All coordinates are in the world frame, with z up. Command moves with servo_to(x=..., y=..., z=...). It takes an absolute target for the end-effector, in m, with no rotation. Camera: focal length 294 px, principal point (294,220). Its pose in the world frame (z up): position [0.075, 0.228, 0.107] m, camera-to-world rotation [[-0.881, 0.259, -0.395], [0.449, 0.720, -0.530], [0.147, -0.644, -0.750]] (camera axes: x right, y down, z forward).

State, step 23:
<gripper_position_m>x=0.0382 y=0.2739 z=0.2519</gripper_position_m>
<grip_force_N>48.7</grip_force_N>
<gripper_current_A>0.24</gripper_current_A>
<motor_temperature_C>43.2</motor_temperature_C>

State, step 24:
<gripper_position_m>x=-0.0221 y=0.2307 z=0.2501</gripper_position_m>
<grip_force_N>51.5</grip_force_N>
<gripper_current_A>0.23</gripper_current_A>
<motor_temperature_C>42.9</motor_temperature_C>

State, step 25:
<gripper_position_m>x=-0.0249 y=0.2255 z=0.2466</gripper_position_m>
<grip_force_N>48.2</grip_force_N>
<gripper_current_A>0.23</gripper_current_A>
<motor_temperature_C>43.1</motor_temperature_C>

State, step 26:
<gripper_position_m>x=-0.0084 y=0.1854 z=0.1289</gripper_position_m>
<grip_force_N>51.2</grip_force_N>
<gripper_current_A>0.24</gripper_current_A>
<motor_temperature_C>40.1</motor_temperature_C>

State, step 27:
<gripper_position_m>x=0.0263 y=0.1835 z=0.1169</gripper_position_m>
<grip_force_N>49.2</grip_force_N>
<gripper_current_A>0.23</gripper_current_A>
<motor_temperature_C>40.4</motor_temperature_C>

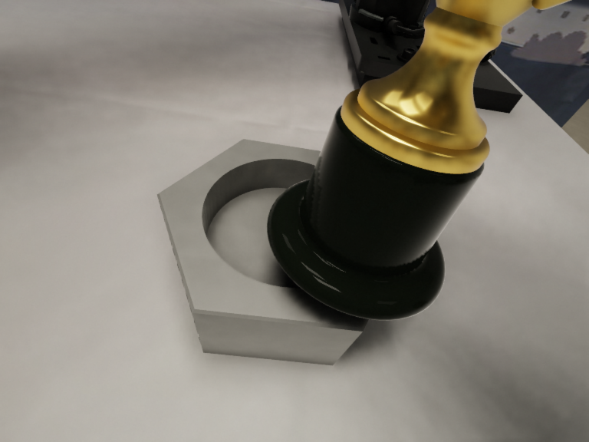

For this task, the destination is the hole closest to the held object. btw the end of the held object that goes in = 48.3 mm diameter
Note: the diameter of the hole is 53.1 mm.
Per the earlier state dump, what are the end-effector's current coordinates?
x=0.0263 y=0.1835 z=0.1169

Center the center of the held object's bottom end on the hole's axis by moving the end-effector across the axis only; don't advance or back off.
servo_to(x=0.0349, y=0.1627, z=0.1169)

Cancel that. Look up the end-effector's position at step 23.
x=0.0382 y=0.2739 z=0.2519

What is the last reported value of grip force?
49.2 N
